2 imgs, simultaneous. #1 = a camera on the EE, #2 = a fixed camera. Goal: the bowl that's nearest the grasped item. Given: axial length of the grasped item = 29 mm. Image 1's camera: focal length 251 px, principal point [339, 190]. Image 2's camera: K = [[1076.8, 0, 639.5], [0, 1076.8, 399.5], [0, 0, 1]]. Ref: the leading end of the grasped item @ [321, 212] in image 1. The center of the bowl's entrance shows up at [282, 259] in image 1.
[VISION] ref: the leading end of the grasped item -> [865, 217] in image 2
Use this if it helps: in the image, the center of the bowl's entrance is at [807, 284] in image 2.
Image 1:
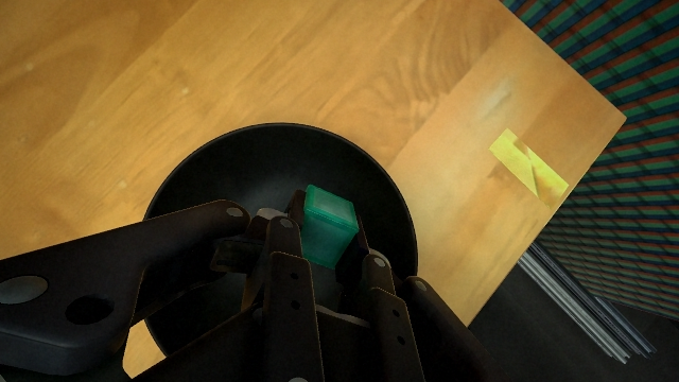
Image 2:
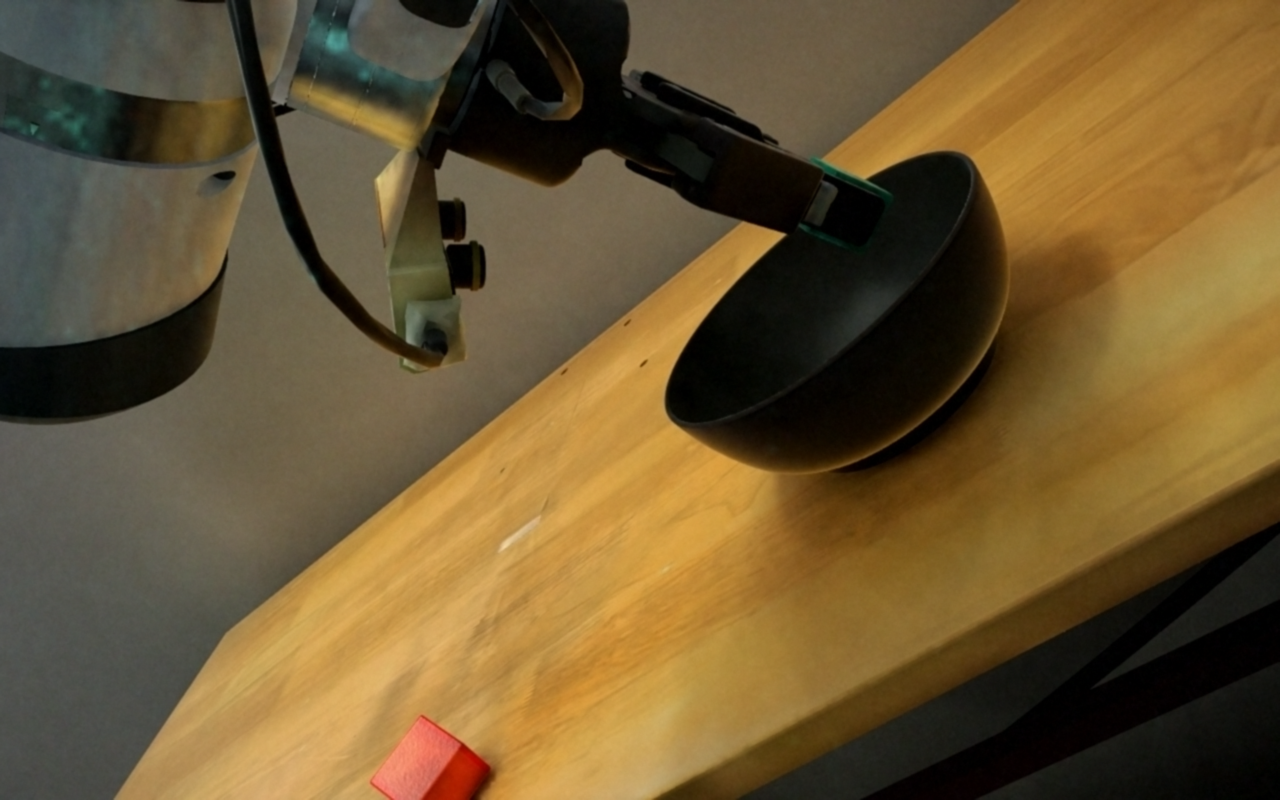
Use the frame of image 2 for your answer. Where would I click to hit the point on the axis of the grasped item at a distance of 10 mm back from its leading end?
[846, 209]
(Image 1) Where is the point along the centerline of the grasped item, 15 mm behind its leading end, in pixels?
[321, 225]
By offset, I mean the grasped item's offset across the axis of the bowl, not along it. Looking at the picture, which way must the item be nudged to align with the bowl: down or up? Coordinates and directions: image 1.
Down
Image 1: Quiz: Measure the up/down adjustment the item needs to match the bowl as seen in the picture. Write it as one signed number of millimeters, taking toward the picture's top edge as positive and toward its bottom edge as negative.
-29.1 mm
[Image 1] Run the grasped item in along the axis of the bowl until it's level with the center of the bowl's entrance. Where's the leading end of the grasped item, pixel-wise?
[321, 211]
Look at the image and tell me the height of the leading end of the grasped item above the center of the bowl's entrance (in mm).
8.4
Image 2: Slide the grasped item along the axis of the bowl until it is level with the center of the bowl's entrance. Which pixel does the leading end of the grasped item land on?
[877, 231]
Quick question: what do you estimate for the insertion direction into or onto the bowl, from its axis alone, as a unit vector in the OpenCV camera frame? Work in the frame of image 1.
[-0.08, 0.06, 1.00]
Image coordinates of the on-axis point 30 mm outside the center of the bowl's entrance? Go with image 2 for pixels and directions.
[764, 235]
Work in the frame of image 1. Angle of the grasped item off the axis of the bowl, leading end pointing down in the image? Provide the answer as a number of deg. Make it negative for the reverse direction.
-27
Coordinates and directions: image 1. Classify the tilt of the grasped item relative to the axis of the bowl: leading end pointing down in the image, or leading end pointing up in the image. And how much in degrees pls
27 degrees up
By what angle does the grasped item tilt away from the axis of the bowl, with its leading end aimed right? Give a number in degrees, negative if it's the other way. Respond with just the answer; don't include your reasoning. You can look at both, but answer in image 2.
23
